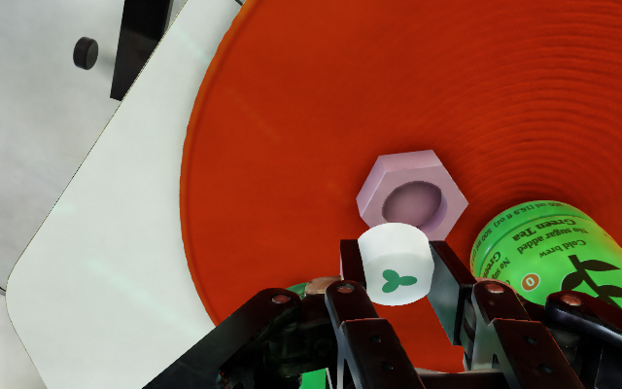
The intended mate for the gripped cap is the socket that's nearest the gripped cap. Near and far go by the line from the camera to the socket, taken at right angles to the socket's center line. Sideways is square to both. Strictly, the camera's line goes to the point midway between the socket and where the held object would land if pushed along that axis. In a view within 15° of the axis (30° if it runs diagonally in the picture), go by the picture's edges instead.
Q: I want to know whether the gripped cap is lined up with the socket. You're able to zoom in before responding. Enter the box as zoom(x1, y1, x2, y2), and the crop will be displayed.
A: zoom(210, 70, 490, 350)
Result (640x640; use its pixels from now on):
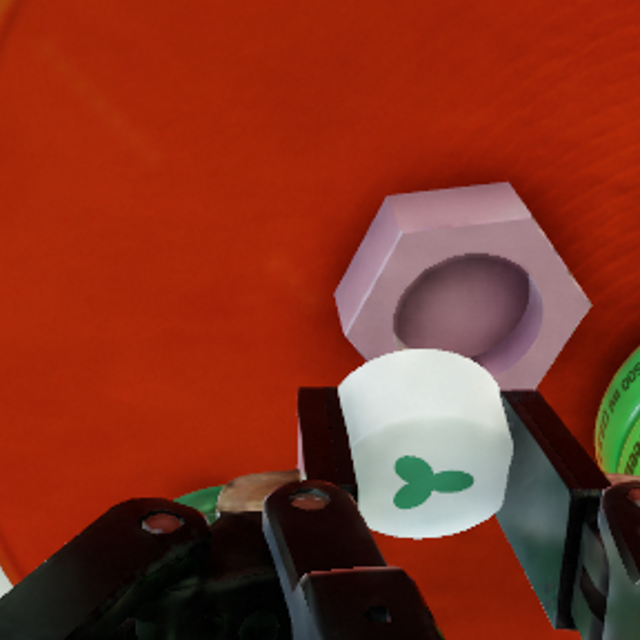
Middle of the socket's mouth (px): (467, 320)
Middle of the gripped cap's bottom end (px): (413, 411)
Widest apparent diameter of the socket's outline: 153 px
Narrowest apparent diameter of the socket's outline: 126 px
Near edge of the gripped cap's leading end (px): (386, 351)
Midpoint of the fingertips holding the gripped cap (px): (417, 443)
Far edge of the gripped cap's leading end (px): (438, 466)
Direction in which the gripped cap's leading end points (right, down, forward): [0.01, -0.60, 0.80]
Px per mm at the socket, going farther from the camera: 3.9
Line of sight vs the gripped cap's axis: 45°
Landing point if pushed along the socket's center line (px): (379, 302)

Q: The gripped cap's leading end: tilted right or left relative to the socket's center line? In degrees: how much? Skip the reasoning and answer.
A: Right, 5°

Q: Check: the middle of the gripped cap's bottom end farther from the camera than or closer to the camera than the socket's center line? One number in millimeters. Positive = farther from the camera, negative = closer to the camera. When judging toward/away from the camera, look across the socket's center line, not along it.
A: -12.1

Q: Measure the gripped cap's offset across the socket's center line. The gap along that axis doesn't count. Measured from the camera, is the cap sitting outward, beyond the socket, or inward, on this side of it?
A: Inward

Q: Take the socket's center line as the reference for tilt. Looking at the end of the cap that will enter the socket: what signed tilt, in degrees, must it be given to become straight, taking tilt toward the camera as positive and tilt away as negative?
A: -7°

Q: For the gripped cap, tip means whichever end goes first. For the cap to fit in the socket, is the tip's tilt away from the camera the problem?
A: No
